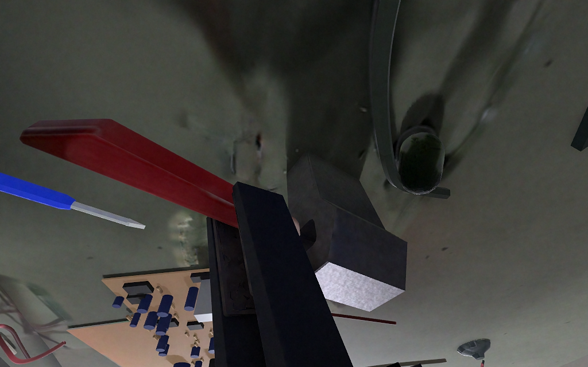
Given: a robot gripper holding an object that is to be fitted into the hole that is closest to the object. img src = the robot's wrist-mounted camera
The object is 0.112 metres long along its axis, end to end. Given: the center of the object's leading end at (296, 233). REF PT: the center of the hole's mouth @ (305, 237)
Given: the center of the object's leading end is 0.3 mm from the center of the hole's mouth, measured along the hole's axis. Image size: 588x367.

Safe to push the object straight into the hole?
No. Shift the object 9.0 mm toward the camera. Then guide it straight in.

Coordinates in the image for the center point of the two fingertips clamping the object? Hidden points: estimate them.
(245, 208)

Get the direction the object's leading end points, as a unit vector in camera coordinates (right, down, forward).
[0.81, 0.43, 0.40]

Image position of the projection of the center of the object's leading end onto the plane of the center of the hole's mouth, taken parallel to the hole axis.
(297, 233)

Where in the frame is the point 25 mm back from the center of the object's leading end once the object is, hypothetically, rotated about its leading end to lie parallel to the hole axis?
(253, 216)
